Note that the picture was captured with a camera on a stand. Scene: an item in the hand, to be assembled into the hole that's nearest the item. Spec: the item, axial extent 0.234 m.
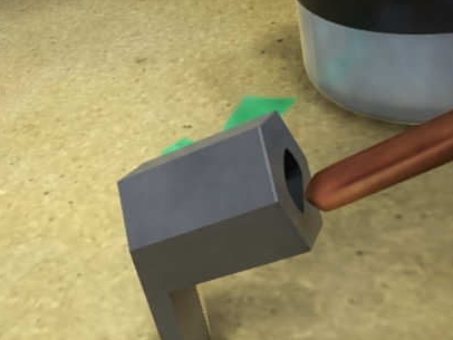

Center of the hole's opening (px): (293, 178)
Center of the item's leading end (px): (306, 198)
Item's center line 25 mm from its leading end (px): (408, 153)
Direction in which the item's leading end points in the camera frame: [-0.78, 0.37, 0.50]
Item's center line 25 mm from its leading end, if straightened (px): (412, 163)
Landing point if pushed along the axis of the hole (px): (296, 201)
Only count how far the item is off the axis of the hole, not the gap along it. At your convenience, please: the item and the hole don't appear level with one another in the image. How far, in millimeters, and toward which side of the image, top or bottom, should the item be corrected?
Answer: Toward the top, 5.6 mm
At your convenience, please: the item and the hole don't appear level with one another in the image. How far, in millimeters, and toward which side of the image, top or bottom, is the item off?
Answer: Toward the bottom, 5.6 mm
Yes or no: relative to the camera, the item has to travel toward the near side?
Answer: No
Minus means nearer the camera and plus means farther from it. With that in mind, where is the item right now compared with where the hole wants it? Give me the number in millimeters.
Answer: -4.1 mm
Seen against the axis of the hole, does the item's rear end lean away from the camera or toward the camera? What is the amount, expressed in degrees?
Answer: Toward, 1°
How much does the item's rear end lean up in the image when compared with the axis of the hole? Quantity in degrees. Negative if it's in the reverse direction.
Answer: 5
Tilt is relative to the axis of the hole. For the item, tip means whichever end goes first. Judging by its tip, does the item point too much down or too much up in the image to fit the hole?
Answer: down
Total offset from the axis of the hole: 7.0 mm
